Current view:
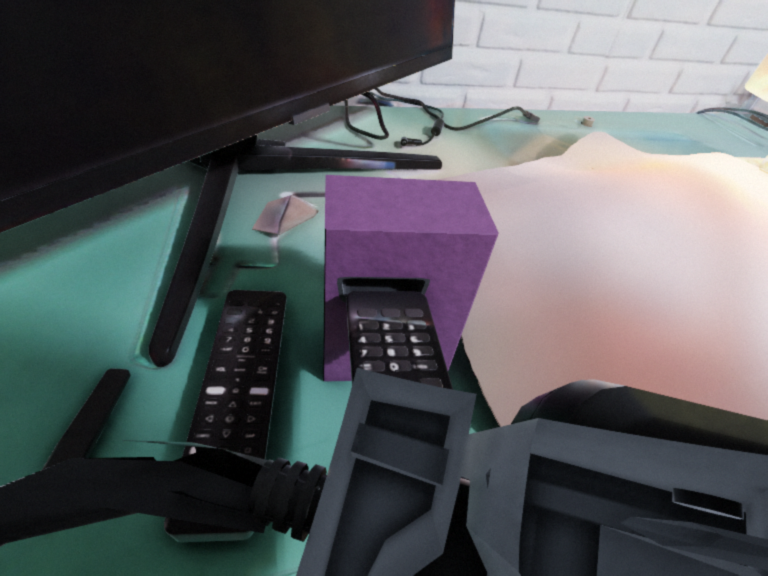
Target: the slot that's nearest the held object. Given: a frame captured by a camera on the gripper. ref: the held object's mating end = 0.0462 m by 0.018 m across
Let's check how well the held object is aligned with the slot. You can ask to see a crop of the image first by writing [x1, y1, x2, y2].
[310, 240, 480, 410]
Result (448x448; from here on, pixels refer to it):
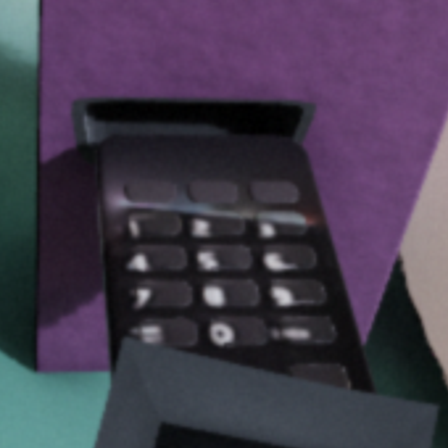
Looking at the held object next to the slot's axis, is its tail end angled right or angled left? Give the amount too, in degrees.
2° right
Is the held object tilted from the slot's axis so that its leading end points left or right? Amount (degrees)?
2° left
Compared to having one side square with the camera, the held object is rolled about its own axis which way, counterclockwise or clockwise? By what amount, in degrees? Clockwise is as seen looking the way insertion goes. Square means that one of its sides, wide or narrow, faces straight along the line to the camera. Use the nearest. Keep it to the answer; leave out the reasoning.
14° clockwise
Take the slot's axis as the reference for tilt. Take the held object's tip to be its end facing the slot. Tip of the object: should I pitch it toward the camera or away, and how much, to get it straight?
Toward, 4°
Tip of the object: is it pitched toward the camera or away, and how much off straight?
Away, 4°
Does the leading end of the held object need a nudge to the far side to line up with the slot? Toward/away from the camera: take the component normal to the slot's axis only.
no
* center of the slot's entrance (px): (191,133)
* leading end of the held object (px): (196,159)
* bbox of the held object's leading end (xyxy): [103, 131, 293, 186]
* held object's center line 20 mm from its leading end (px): (208,225)
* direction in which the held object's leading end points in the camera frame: [-0.12, -0.65, 0.75]
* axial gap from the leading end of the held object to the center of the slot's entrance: 2.4 mm
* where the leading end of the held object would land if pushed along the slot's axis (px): (195,152)
